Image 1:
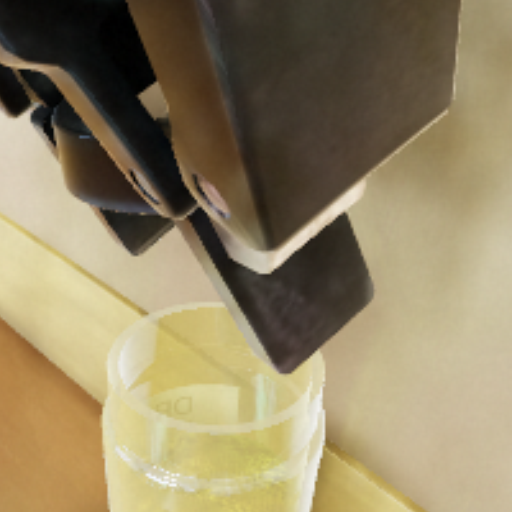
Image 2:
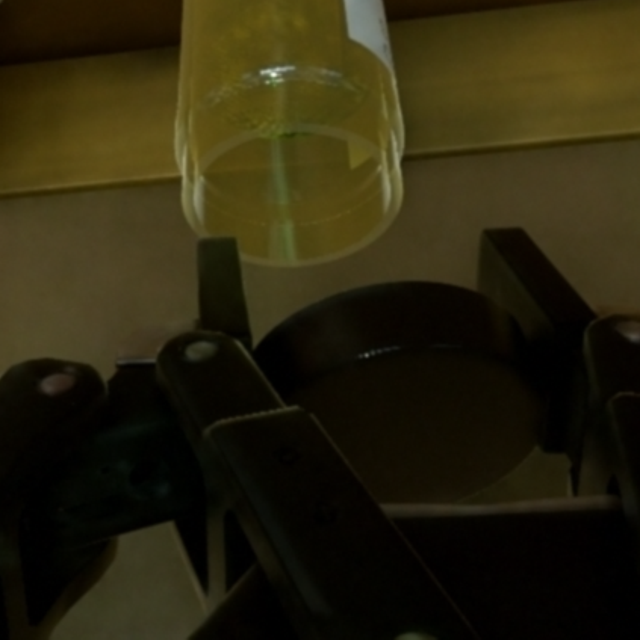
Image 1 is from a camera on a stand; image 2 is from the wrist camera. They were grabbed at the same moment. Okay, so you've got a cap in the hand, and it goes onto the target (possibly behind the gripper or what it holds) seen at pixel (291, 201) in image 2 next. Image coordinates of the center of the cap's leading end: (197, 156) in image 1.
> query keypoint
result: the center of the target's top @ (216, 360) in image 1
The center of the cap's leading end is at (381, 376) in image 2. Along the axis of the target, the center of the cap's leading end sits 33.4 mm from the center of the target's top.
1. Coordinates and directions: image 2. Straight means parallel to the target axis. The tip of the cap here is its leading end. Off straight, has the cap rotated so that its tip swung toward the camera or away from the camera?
Away from the camera
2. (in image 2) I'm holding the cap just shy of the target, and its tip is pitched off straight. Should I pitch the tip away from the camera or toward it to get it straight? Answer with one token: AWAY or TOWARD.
TOWARD
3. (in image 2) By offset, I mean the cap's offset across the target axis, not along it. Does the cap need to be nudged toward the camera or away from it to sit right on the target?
Toward it
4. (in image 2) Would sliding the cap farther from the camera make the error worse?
Yes
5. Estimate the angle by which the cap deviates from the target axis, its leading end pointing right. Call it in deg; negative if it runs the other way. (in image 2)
-6
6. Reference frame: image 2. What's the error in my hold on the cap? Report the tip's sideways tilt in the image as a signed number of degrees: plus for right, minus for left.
-6°
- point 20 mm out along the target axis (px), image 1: (221, 262)
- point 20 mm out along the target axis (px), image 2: (296, 294)
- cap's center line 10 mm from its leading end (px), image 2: (395, 431)
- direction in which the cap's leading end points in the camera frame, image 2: [-0.06, -0.68, 0.73]
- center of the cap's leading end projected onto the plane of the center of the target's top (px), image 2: (362, 211)
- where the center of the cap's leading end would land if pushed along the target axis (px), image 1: (191, 321)
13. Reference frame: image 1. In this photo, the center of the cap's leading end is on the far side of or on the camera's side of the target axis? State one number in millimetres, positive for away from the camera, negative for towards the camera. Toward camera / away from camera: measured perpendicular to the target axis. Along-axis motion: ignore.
+12
